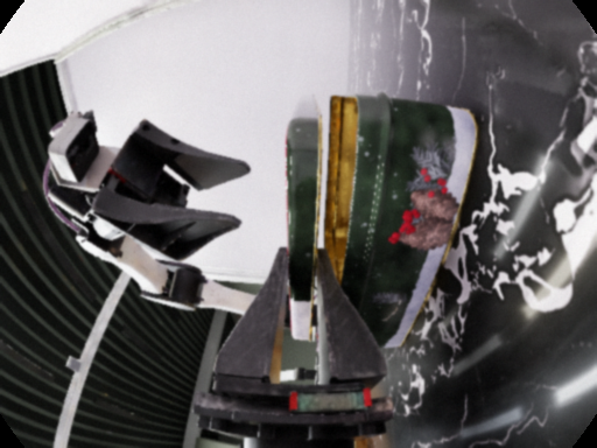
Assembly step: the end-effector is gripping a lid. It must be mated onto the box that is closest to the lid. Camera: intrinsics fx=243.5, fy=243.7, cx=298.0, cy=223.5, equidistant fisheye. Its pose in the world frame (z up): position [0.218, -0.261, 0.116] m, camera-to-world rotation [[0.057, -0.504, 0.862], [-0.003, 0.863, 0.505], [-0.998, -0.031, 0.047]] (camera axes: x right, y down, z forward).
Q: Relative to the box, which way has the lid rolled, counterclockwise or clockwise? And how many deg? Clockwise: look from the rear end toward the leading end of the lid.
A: Clockwise, 4°
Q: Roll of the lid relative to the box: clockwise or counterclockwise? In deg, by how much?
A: Clockwise, 4°
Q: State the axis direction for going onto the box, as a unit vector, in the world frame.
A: [0.00, 0.00, -1.00]
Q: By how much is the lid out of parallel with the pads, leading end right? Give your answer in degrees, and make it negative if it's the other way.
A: 88
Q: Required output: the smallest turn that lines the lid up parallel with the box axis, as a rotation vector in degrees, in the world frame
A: [0, 1, 0]
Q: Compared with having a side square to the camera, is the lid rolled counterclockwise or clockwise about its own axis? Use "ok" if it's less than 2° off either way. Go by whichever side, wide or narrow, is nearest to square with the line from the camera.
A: Clockwise
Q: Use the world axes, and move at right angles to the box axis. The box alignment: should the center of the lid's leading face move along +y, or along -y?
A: -y
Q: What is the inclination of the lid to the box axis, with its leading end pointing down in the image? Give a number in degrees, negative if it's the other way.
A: -1
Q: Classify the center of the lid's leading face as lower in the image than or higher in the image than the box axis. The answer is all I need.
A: Lower
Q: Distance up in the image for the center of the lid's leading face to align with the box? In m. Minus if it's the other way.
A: 0.0024
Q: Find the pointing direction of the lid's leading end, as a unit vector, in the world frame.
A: [0.01, -0.01, -1.00]
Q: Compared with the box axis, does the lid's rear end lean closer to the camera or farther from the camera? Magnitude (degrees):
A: 0°
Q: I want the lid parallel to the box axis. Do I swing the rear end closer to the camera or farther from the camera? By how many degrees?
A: 0°
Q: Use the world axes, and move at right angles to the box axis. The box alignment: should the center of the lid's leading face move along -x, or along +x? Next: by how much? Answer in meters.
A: -x, 0.0114 m
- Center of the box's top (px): [332, 202]
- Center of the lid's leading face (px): [315, 204]
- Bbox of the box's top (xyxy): [323, 90, 361, 355]
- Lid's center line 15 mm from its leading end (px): [297, 204]
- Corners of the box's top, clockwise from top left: [330, 93], [361, 90], [328, 355], [323, 234]
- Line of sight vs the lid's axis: 88°
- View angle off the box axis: 85°
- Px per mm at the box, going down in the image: 1.2
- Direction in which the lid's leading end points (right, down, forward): [1.00, 0.02, -0.04]
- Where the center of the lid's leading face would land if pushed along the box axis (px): [331, 204]
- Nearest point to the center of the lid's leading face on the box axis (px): [315, 201]
